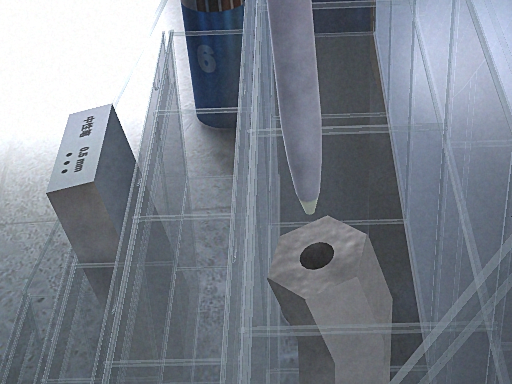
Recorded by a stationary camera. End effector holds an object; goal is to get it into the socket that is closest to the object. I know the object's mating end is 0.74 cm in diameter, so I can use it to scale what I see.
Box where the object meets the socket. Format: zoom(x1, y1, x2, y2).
zoom(210, 60, 440, 290)
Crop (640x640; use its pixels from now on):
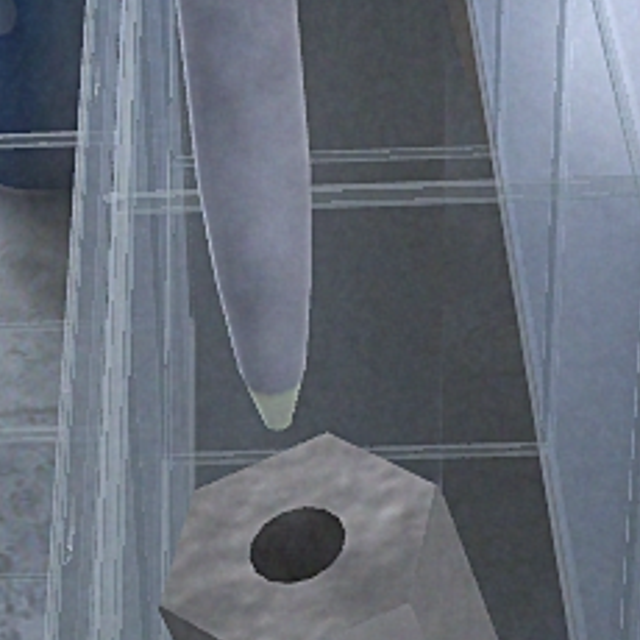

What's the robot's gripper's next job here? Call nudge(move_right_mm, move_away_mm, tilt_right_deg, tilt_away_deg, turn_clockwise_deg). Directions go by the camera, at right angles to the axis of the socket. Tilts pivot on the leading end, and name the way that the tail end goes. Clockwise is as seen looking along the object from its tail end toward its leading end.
nudge(-3.1, -4.1, -14, -2, 0)

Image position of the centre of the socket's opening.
(297, 544)

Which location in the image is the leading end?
(277, 421)

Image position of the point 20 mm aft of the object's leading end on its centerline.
(262, 260)

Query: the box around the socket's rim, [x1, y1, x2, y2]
[249, 507, 345, 583]

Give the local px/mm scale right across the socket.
9.9

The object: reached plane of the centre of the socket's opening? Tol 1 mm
No

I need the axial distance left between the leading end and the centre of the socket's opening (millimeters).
13.0

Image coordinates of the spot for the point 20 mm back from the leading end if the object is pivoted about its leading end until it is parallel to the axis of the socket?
(217, 281)

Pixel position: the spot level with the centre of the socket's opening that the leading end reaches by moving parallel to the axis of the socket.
(314, 506)

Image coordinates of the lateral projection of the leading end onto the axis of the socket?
(260, 460)
